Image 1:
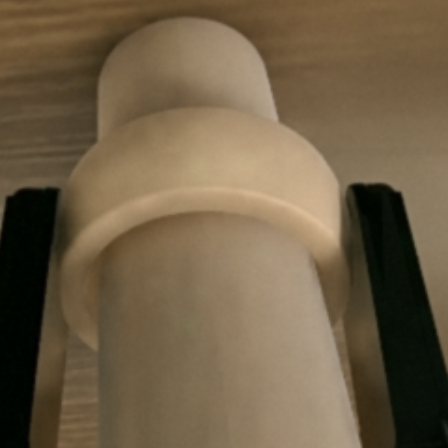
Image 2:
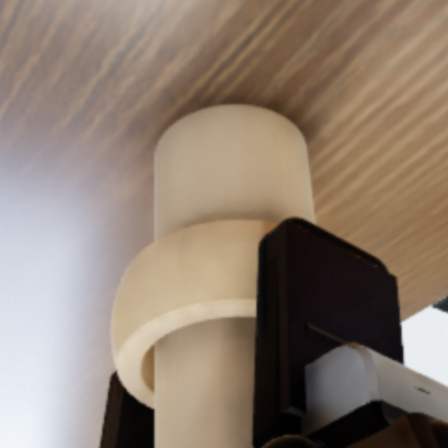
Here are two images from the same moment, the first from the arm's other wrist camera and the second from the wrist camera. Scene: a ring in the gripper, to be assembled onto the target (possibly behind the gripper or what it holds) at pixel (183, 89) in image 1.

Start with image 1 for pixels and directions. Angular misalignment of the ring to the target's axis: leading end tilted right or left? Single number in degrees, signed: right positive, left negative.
4
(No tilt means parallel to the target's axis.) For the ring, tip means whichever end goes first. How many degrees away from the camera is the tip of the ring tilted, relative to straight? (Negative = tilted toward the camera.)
-4°
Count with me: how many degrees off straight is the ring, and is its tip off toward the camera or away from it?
4 degrees, toward the camera.
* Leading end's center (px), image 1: [201, 207]
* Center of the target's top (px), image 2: [230, 159]
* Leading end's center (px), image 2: [234, 292]
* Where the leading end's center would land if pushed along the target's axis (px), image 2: [227, 160]
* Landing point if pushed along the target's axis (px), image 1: [186, 90]
